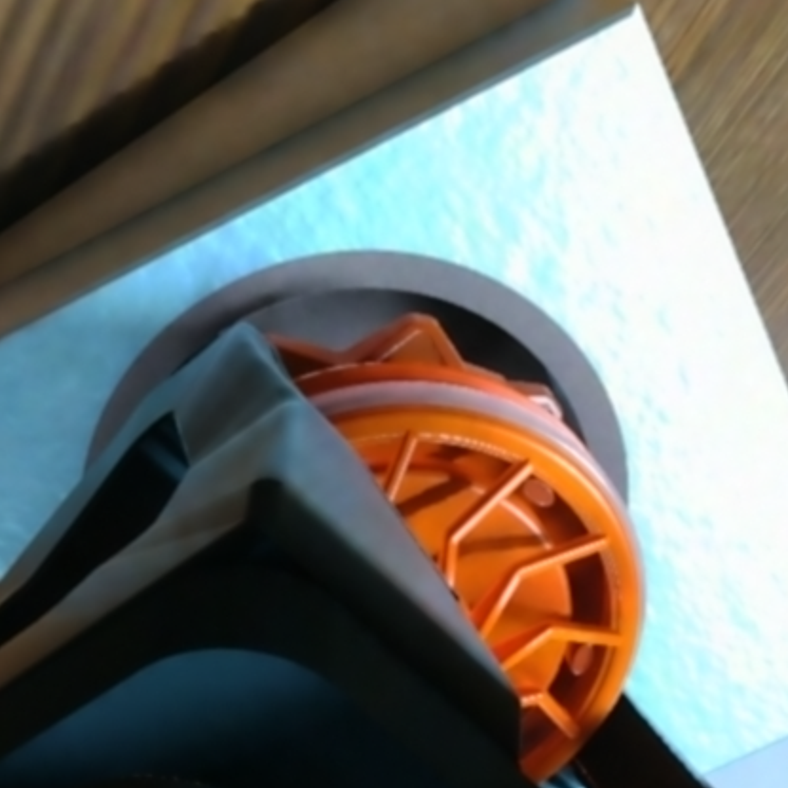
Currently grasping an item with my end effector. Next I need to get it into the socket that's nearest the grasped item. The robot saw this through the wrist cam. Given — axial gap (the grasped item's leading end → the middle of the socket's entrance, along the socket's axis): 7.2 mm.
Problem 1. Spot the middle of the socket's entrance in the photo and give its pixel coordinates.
x=357, y=518
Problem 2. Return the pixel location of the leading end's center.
x=358, y=523
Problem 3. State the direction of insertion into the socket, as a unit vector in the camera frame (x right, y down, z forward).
[-0.08, -0.39, 0.92]
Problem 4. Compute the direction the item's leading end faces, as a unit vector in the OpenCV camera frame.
[-0.12, -0.45, 0.88]
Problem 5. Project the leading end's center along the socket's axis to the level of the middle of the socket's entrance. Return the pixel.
x=351, y=497
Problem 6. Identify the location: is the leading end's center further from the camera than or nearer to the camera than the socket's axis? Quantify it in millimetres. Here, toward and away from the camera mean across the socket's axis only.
nearer, 2.8 mm
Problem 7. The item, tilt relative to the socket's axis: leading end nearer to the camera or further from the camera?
nearer
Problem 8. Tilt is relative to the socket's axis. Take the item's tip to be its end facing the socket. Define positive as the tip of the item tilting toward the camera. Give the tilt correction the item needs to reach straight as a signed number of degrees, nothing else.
-4.3
